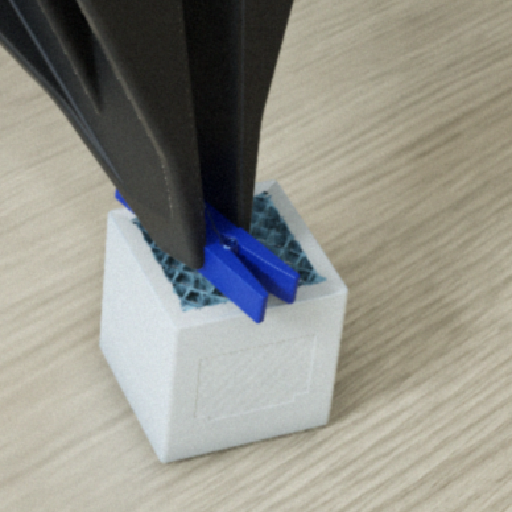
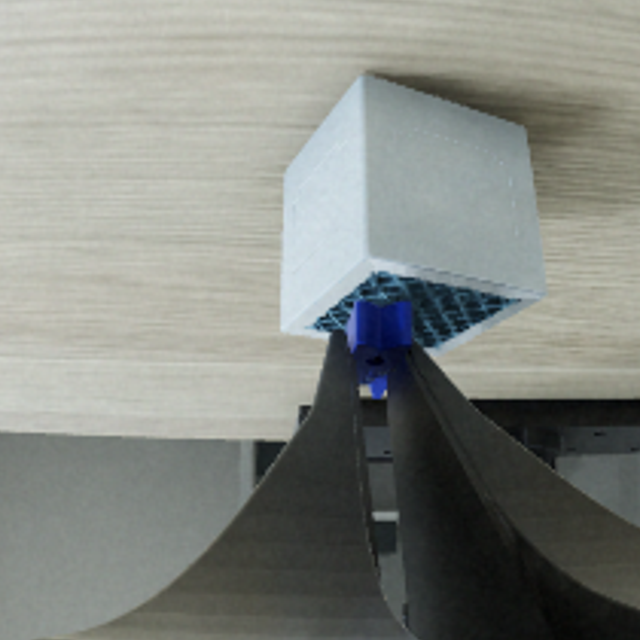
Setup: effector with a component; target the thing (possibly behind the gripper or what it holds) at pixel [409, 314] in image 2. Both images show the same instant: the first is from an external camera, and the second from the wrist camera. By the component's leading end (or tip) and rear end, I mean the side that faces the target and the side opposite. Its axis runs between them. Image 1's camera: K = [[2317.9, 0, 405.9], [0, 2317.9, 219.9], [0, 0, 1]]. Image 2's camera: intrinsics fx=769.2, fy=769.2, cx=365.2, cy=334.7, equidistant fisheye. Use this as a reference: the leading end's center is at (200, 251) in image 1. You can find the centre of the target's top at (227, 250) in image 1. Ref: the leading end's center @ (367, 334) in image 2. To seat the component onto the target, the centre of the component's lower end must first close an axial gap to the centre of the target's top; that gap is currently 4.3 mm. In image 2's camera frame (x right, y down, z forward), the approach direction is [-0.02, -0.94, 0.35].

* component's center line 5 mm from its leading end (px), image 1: (203, 233)
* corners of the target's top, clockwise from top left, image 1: (104, 209), (276, 176), (352, 291), (173, 330)
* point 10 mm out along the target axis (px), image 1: (231, 213)
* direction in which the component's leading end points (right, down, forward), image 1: [-0.18, 0.72, 0.67]
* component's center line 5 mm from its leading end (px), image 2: (367, 360)
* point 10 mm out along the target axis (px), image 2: (411, 363)
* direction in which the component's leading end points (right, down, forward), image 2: [0.00, -0.96, 0.27]
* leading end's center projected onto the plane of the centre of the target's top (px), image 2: (366, 313)
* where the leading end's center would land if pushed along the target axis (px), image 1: (199, 267)

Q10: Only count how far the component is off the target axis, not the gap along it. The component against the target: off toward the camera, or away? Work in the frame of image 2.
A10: toward the camera

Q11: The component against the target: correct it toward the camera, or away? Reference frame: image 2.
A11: away

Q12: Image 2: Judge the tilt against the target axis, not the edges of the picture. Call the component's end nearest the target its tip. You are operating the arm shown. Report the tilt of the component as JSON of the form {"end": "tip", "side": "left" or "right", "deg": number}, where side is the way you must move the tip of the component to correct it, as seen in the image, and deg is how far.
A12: {"end": "tip", "side": "left", "deg": 2}

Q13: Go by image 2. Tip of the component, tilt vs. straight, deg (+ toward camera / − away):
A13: 4°
